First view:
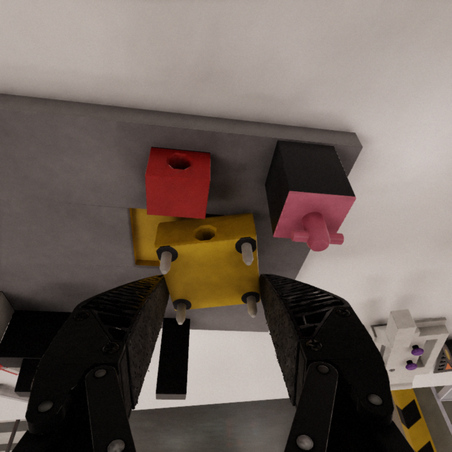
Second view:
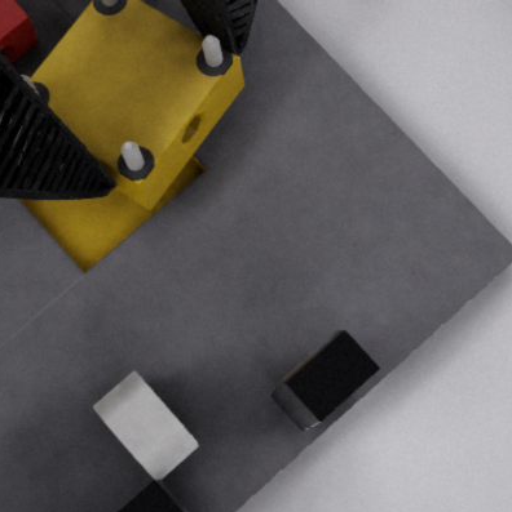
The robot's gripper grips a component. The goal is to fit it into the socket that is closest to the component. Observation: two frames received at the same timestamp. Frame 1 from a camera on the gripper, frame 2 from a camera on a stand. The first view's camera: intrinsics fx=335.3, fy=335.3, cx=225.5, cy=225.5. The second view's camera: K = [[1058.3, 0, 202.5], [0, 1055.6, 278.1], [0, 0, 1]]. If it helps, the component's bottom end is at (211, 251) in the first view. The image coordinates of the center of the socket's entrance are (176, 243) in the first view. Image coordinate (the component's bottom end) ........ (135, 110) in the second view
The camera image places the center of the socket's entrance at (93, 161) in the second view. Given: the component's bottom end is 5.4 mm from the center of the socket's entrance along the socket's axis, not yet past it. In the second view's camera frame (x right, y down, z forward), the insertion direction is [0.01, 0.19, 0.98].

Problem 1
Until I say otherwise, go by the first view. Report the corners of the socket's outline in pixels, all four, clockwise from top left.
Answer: (127, 208), (227, 215), (216, 271), (134, 266)

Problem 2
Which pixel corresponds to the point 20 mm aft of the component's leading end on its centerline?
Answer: (211, 279)

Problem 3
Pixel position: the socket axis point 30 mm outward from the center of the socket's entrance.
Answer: (172, 292)

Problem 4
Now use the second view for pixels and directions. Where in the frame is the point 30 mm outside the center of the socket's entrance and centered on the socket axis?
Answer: (81, 128)

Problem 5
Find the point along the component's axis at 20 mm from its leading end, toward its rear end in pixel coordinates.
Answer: (121, 77)

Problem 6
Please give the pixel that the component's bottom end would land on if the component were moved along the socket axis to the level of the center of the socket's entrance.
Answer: (136, 116)

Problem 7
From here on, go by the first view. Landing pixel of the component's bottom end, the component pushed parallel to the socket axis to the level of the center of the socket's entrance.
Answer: (211, 243)

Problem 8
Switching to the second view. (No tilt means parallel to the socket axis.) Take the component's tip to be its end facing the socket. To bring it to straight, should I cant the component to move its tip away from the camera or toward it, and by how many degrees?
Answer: Tip away from the camera, 8°

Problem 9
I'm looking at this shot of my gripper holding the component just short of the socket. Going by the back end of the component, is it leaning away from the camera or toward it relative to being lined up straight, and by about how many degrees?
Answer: Away from the camera, 8°

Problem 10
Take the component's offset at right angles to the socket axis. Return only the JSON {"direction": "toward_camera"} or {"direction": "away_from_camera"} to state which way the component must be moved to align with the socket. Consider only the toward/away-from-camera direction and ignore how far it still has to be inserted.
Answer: {"direction": "toward_camera"}

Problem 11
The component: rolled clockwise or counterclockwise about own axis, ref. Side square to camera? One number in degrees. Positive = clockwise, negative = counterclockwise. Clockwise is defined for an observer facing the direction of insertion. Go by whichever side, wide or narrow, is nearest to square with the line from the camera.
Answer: -33

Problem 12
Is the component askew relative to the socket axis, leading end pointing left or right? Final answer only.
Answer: right

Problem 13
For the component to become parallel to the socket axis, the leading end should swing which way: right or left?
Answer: left

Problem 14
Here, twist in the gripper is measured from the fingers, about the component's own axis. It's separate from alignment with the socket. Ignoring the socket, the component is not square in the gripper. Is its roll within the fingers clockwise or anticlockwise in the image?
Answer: Anticlockwise

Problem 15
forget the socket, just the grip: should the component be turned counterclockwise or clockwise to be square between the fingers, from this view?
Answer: clockwise

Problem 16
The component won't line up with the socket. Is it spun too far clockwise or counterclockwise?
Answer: It's spun 13° too far counterclockwise.

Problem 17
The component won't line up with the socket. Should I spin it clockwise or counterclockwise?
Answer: Spin it 13° clockwise.

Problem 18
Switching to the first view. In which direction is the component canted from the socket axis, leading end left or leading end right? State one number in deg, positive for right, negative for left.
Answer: 0
